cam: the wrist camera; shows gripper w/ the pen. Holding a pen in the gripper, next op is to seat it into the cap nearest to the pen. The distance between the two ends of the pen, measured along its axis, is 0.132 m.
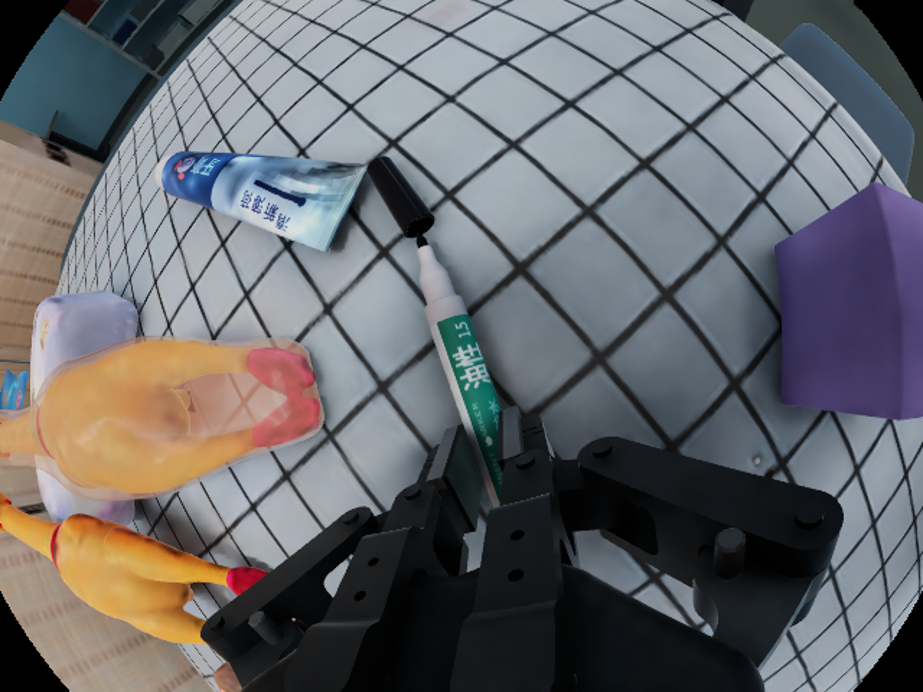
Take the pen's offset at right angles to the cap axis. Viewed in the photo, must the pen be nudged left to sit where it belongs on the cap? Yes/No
No
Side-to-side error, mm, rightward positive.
-2.0 mm
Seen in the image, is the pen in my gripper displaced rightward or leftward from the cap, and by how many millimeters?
Leftward, 2.0 mm
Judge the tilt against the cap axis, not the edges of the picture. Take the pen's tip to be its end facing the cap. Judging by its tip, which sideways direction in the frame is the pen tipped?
Right
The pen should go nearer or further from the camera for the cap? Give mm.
Further, 2.2 mm.
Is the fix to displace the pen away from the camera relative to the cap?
Yes
